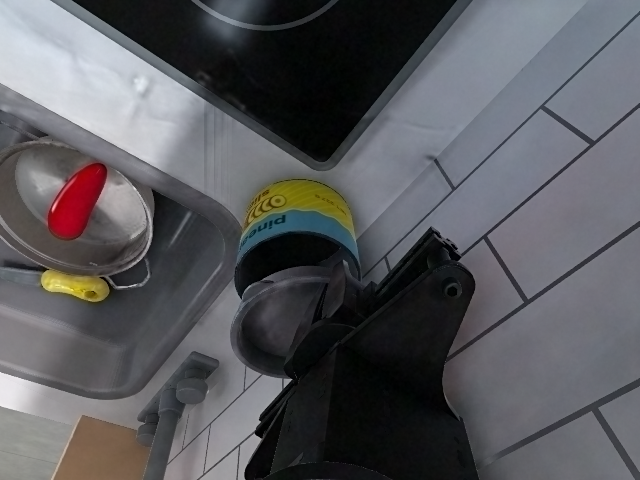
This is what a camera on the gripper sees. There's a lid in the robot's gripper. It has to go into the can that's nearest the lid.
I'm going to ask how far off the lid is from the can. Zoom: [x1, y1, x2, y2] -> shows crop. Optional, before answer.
[230, 170, 440, 380]
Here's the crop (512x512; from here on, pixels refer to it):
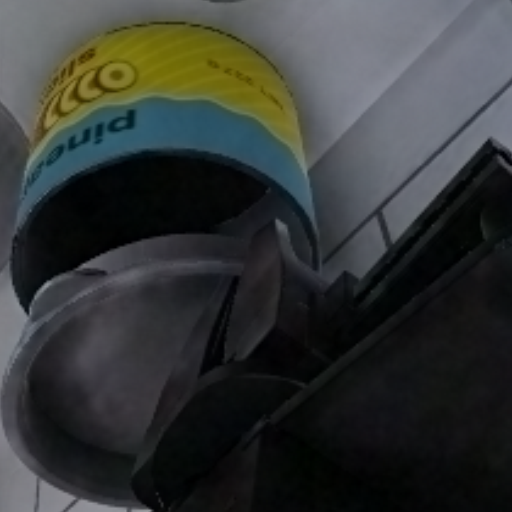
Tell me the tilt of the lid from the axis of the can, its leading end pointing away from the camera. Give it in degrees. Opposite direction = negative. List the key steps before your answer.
Leading end at (172, 352)
10 mm back along its center line: (180, 390)
If it were straight, that would be at (172, 392)
The difference has a component of 1.1 px closer to the camera
At about 3.57 px/mm, that's 1.1 / 3.57 = 0.3 mm
Its tail end leans asin(0.3 / 10) = 2° that way, so its leading end points farther from the camera
Answer: 2
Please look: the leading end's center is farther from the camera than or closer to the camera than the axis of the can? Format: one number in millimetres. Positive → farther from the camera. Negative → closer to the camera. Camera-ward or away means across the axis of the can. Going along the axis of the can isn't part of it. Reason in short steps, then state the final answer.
Leading end at (172, 352), can at (167, 274)
Gap along the axis ≈ 18.8 mm
Pushed straight in, it lands at (171, 284)
Its miss has a component of 10.6 px farther from the camera
Scale that way ≈ 3.52 px/mm
Offset = 10.6 / 3.52 = 3.0 mm
Answer: 3.0
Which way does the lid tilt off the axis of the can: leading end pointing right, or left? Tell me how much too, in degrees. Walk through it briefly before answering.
Leading end at (172, 352)
10 mm back along its center line: (180, 390)
If it were straight, that would be at (172, 392)
The difference has a component of 8.0 px right
At about 5.39 px/mm, that's 8.0 / 5.39 = 1.5 mm
Its tail end leans asin(1.5 / 10) = 9° that way, so its leading end points left
Answer: Left, 9°
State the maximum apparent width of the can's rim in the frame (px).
291 px
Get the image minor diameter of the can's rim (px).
214 px
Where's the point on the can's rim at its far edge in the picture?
(167, 373)
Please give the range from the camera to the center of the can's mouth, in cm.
21.0 cm
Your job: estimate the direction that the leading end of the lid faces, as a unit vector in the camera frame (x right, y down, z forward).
[-0.19, -0.57, 0.80]
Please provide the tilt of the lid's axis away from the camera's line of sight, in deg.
46°
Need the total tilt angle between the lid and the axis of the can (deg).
9°
